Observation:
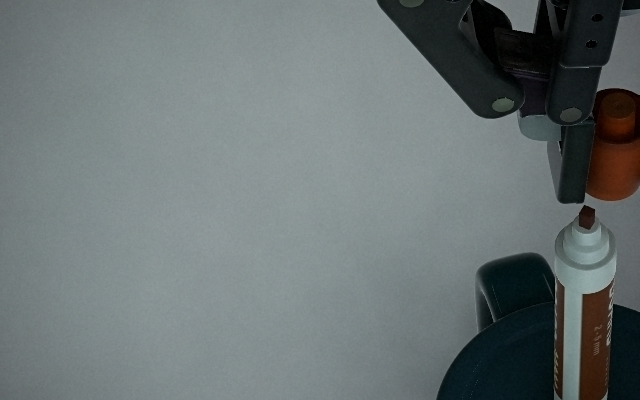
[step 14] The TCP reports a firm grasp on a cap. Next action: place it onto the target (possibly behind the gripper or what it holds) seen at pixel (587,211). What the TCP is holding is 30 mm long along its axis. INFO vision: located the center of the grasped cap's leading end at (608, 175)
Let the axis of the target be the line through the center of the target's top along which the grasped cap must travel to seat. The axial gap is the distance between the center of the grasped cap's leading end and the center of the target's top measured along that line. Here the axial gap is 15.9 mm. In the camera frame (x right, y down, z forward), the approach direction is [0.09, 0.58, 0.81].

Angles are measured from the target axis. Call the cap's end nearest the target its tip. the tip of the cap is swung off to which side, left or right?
left
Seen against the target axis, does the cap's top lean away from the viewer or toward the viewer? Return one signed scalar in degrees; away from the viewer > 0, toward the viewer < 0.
1
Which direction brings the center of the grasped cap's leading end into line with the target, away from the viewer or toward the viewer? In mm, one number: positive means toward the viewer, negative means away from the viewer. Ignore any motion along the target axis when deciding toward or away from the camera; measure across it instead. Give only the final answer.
1
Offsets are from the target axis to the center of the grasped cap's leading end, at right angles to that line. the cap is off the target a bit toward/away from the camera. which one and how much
away, 1 mm
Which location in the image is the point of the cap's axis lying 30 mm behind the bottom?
(618, 105)
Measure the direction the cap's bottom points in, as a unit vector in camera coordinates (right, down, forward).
[0.03, 0.60, 0.80]
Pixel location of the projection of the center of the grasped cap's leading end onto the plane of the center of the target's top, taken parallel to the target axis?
(607, 208)
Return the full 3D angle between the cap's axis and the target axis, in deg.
3°
